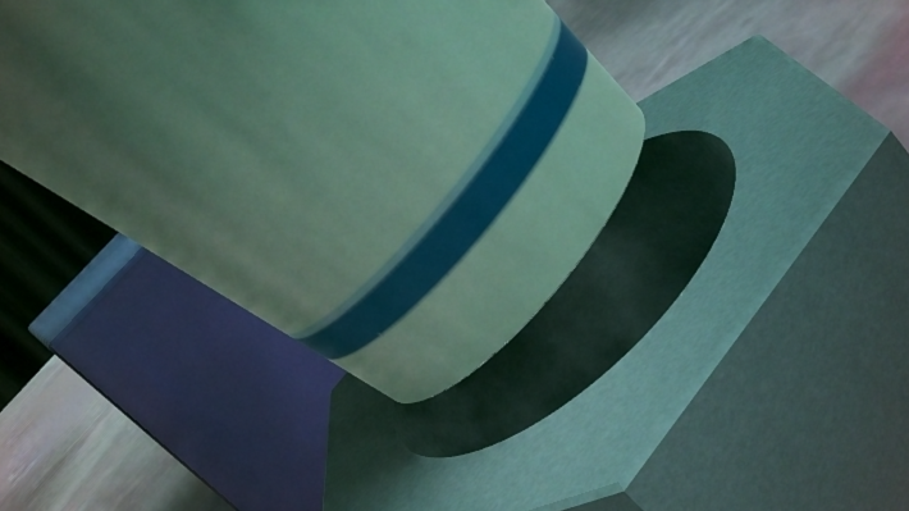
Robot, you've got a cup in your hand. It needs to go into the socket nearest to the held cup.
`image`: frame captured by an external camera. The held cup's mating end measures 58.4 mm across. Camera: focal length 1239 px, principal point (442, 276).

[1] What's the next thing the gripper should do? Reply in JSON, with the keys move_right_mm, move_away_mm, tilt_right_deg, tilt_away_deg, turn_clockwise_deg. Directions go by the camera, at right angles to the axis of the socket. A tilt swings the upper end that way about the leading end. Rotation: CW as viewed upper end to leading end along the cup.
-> {"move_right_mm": 0.9, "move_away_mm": -3.4, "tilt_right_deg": 6, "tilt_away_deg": -4, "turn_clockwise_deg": 0}
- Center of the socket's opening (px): (553, 285)
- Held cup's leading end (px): (510, 250)
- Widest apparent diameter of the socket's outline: 442 px
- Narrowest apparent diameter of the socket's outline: 171 px
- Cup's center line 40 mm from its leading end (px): (281, 59)
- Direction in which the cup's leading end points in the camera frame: [0.75, 0.61, 0.25]
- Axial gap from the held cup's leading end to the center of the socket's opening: 7 mm
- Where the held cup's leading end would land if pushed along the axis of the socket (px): (541, 283)
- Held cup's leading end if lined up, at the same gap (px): (521, 252)
